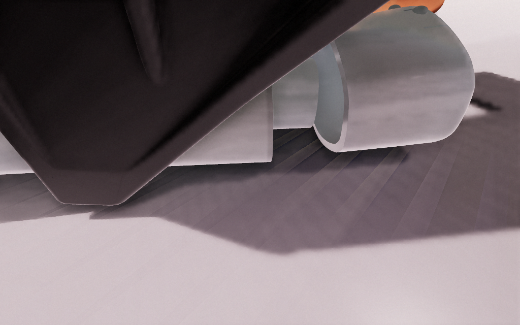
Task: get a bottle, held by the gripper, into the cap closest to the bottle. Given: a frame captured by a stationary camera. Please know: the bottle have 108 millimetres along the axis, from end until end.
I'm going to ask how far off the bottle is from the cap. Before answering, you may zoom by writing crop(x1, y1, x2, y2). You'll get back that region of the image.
crop(180, 0, 410, 230)
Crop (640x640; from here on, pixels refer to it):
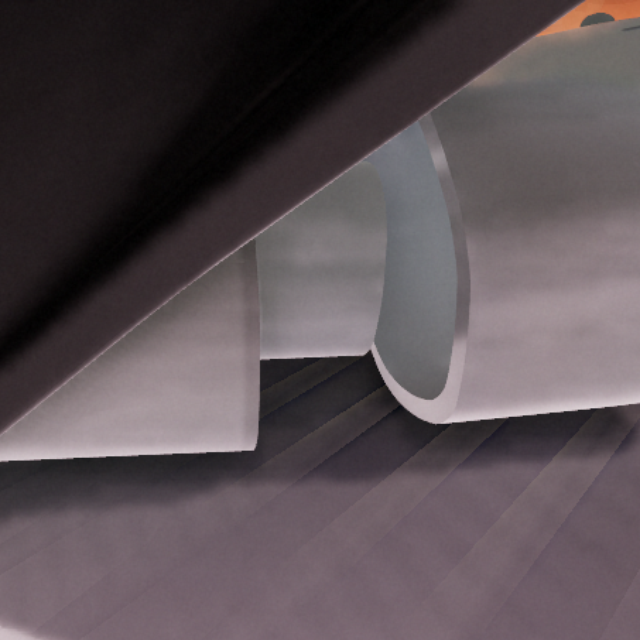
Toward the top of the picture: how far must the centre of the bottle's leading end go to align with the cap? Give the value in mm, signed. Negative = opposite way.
2
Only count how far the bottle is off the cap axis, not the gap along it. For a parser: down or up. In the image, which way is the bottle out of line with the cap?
down
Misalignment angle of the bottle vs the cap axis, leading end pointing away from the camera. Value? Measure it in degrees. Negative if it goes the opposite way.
4
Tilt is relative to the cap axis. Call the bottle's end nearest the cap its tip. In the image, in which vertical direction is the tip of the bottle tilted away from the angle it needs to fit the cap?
Down
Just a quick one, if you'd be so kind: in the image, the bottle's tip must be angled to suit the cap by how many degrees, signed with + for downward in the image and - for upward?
-5°
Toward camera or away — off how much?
1 mm away from the camera.
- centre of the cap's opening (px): (386, 236)
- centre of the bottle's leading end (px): (361, 262)
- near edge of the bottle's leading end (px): (390, 261)
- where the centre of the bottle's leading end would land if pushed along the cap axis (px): (384, 259)
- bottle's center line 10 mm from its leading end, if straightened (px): (260, 275)
